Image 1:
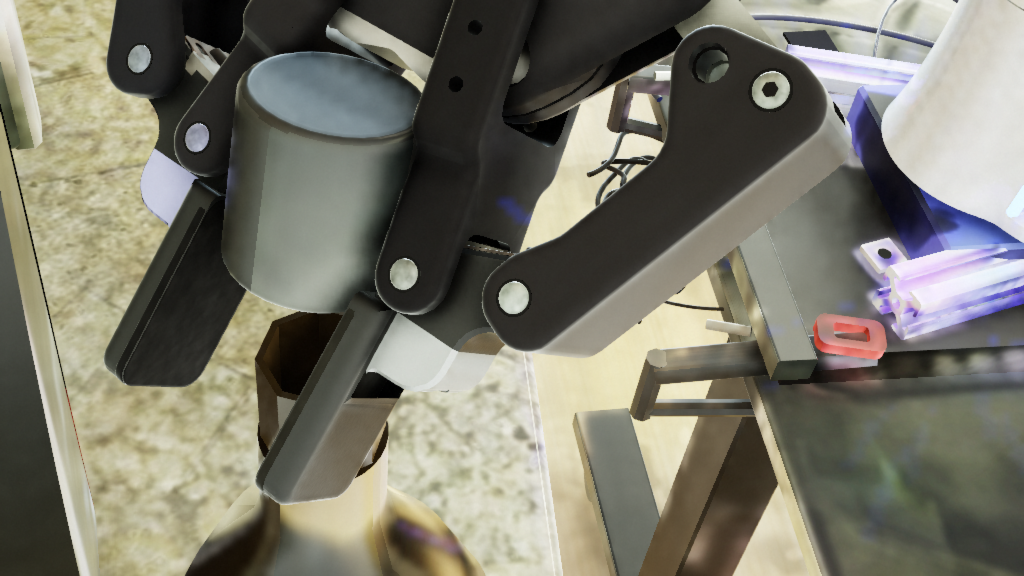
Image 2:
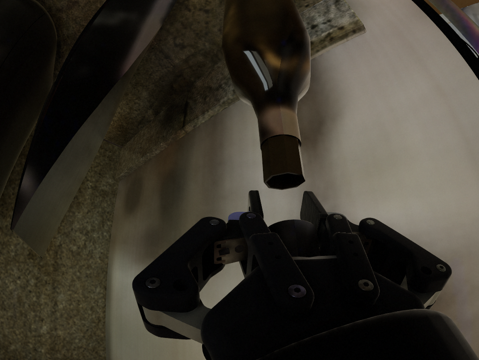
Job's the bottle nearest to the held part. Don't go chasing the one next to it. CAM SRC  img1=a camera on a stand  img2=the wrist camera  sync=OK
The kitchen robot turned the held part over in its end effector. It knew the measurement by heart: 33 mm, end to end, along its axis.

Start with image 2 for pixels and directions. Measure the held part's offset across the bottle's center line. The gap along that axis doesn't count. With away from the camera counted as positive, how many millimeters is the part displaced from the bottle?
4 mm
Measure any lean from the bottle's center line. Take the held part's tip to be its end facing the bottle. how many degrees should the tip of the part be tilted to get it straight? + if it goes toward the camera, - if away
+14°
